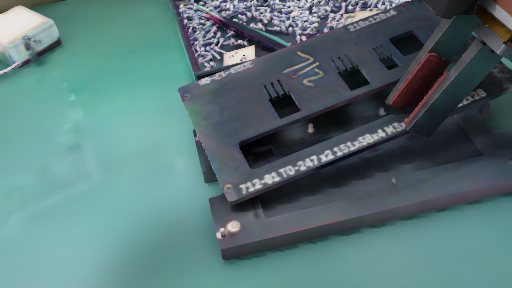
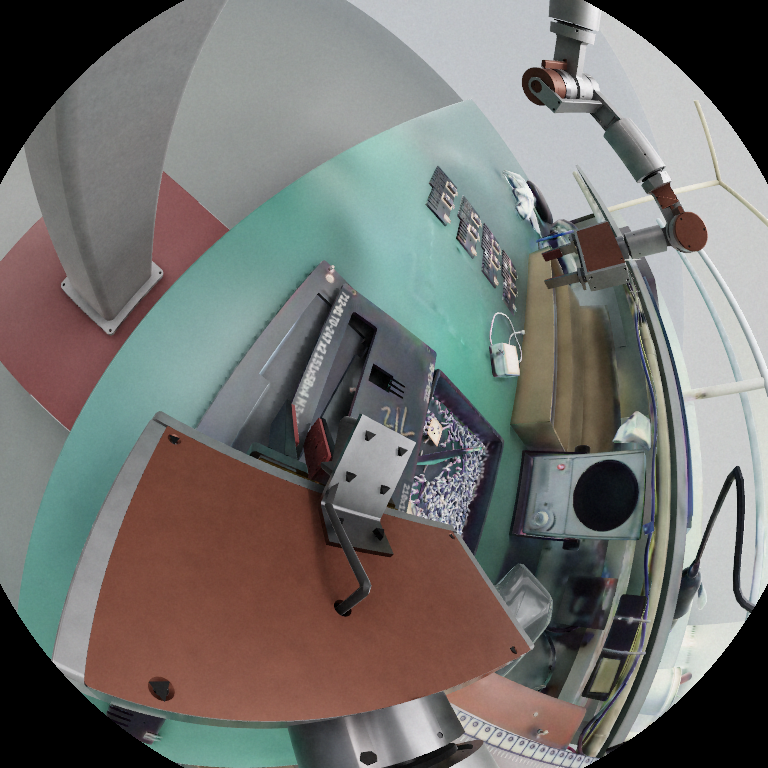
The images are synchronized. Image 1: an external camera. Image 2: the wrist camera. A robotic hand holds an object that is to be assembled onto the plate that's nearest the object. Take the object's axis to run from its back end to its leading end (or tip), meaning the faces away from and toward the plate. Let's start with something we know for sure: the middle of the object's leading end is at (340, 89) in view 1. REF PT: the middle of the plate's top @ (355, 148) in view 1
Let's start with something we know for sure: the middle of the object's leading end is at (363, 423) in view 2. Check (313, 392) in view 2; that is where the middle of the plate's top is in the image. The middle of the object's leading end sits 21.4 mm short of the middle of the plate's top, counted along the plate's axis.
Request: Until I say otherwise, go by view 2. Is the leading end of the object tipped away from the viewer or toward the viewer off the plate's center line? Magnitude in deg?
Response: Away, 1.3°
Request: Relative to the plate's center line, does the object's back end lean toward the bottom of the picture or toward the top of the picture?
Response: Up
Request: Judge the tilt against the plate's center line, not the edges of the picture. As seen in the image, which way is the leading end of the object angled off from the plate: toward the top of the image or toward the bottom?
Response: bottom
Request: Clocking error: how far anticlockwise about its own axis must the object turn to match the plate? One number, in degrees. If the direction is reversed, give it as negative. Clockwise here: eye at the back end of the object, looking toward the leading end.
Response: -7.6
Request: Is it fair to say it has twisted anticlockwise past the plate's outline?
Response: Yes
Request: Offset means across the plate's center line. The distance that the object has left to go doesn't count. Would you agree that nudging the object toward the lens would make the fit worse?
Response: No
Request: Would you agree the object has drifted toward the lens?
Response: No
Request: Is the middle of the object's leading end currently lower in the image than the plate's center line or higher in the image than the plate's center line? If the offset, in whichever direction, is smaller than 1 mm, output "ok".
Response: Lower
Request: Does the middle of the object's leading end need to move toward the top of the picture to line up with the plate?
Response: Yes
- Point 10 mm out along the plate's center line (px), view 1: (354, 137)
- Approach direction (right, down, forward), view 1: [0.11, 0.75, 0.65]
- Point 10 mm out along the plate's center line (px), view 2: (320, 391)
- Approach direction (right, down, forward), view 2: [-0.67, 0.13, 0.73]
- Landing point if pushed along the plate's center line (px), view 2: (347, 423)
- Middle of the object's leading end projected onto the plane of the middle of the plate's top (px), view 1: (341, 113)
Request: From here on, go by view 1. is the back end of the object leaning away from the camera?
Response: no
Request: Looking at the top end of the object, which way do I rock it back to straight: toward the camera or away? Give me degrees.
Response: Away from the camera, 6.5°
